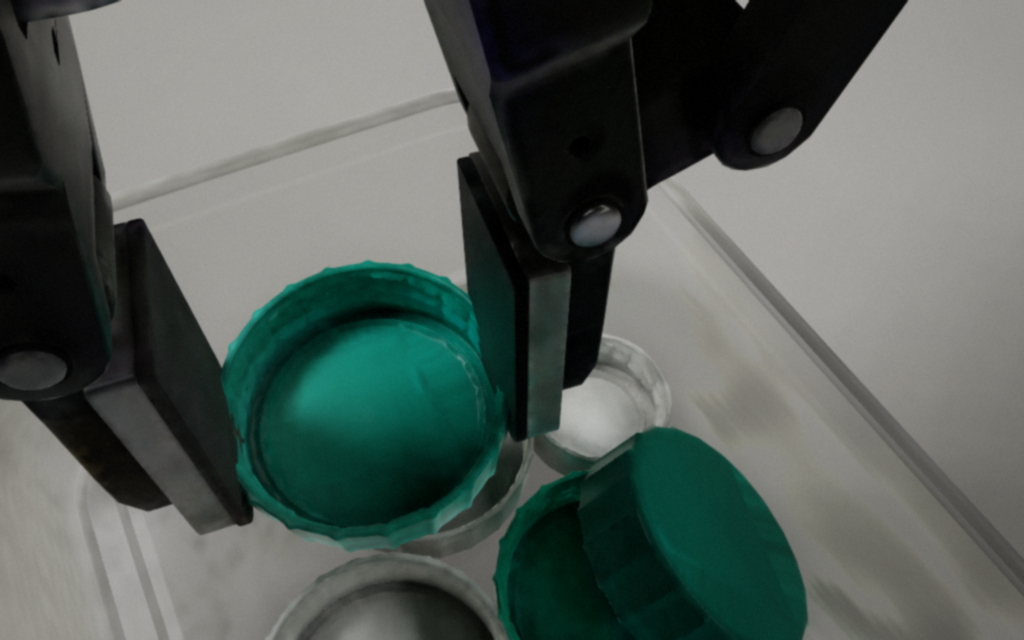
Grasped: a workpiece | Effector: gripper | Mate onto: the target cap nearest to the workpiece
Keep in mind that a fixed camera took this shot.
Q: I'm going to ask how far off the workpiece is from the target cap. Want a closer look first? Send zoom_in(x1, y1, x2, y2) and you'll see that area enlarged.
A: zoom_in(230, 100, 770, 640)
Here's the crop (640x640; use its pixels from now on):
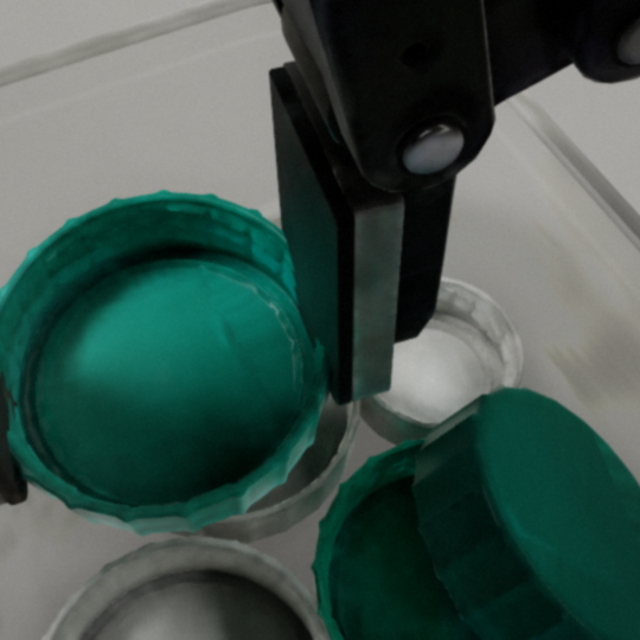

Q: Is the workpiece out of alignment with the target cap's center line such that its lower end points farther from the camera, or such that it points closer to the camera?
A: farther

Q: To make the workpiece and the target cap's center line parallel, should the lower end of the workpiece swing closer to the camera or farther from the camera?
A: closer

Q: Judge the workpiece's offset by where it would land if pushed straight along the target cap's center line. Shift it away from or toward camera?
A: Away

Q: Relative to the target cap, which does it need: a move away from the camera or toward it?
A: away

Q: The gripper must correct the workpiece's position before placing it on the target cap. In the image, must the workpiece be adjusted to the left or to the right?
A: To the right

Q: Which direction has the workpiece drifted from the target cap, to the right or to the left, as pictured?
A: It has drifted to the left.

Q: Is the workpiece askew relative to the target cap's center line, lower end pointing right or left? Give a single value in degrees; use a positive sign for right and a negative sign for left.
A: +2.2

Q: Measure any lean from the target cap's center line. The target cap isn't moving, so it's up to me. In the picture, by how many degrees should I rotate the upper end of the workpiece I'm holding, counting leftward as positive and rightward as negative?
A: -2.2°

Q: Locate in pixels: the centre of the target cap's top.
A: [230, 392]

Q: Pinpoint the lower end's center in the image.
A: [172, 378]

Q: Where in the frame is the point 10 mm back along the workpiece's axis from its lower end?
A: [162, 345]

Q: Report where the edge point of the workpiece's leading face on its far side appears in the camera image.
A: [156, 244]

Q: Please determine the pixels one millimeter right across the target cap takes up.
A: 6.7

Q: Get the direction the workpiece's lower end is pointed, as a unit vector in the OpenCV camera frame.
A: [-0.04, 0.49, 0.87]

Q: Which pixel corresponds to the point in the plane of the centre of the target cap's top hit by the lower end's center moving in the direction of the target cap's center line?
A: [184, 444]

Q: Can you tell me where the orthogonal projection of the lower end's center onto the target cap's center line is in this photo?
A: [225, 322]

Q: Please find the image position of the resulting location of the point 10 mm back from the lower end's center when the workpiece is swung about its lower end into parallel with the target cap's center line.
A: [164, 339]
